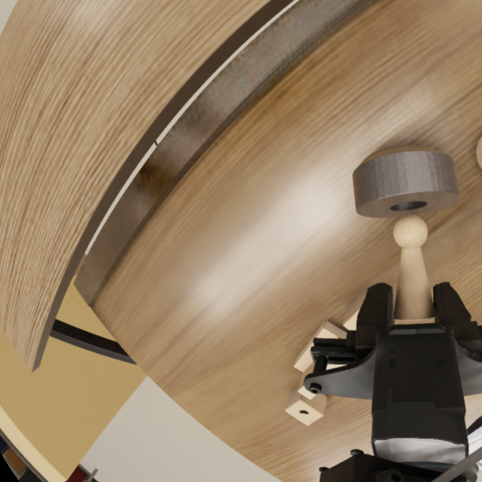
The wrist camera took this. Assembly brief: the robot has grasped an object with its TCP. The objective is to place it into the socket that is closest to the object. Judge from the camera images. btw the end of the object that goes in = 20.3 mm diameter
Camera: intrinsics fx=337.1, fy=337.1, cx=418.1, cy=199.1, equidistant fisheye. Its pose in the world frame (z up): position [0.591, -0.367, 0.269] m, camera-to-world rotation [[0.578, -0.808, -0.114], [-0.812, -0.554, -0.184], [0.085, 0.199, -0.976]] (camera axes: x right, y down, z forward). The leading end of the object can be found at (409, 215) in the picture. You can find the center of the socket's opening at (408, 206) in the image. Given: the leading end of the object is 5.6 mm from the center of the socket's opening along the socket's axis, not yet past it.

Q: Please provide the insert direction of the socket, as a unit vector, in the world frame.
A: [0.67, 0.61, -0.42]
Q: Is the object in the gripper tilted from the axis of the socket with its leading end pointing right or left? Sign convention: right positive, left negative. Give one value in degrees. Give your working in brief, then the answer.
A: Leading end at (409, 215)
50 mm back along its center line: (413, 300)
If it were straight, that would be at (422, 299)
The difference has a component of 8.3 px left
At about 1.74 px/mm, that's 8.3 / 1.74 = 4.8 mm
Its tail end leans asin(4.8 / 50) = 6° that way, so its leading end points right
Answer: 6
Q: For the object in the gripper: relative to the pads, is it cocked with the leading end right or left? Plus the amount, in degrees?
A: 1° left
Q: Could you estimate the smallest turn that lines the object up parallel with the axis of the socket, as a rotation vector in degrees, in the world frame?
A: [2, 1, 5]
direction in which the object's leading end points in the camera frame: [-0.05, -0.97, 0.24]
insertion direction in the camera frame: [-0.14, -0.96, 0.23]
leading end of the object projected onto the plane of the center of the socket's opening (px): (408, 206)
